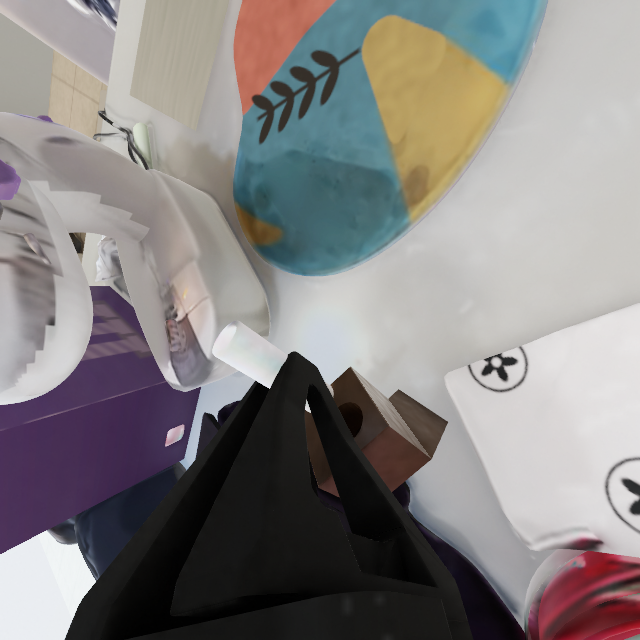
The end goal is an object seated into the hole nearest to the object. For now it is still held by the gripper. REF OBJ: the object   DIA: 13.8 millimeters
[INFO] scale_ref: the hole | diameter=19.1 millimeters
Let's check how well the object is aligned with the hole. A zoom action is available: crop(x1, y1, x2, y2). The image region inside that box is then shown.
crop(200, 300, 380, 480)
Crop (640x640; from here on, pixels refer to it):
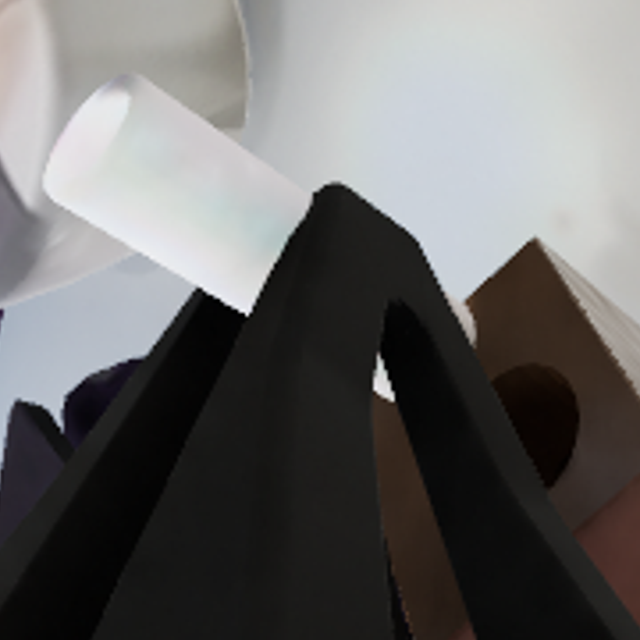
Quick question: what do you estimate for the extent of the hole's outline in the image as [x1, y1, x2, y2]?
[455, 364, 579, 512]
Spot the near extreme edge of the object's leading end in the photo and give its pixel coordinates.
x=464, y=375
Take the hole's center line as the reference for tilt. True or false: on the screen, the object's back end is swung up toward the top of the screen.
False
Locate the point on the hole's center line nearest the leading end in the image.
x=424, y=372
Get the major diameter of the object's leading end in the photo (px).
120 px
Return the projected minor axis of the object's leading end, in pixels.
78 px
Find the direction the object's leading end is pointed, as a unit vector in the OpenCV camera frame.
[0.64, 0.56, 0.53]
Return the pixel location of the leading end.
x=430, y=352
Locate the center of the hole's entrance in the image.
x=515, y=435
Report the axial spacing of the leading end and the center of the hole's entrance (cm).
1.8 cm
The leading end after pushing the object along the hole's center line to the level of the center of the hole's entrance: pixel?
x=520, y=415
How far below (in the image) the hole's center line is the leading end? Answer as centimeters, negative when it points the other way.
-0.2
